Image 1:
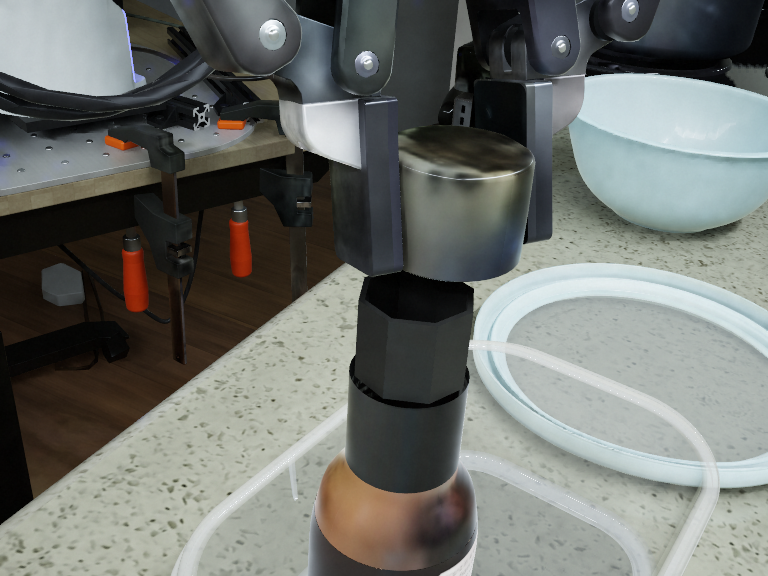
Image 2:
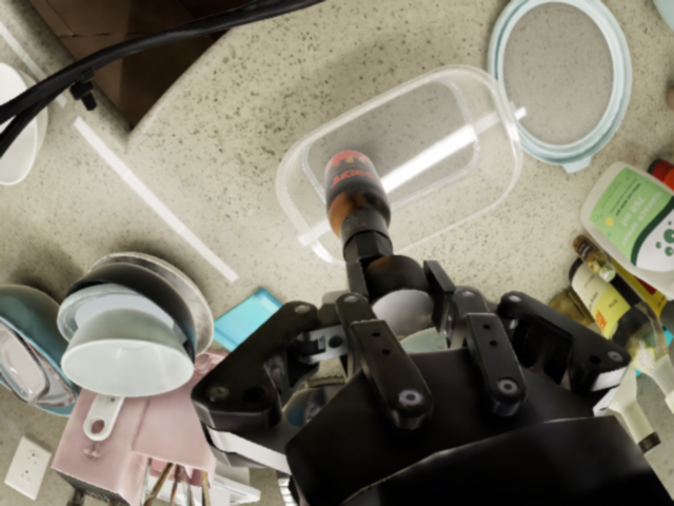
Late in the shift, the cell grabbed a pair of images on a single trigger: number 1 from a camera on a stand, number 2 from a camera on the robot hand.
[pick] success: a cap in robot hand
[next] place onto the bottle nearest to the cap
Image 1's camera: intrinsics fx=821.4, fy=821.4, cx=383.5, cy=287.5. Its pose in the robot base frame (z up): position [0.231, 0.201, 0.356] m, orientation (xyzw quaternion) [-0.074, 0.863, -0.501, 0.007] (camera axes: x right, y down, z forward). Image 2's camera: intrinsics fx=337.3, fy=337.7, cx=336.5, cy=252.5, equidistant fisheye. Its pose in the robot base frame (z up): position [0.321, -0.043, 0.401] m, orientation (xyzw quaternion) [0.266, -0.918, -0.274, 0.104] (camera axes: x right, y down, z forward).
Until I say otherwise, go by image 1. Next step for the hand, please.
Move the cap 6.0 mm to the left and 6.5 mm toward the viewer. Then push it straight on.
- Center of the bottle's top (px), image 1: (417, 294)
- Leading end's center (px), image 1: (448, 248)
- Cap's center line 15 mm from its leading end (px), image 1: (454, 189)
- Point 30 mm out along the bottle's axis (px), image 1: (429, 174)
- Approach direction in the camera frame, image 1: [-0.06, 0.86, 0.50]
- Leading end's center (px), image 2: (392, 281)
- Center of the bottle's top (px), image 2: (373, 274)
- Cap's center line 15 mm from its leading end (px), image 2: (397, 301)
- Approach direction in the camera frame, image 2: [-0.04, -0.56, 0.83]
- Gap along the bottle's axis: 9.4 mm
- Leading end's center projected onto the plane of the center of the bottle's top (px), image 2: (389, 270)
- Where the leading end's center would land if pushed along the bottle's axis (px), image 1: (444, 283)
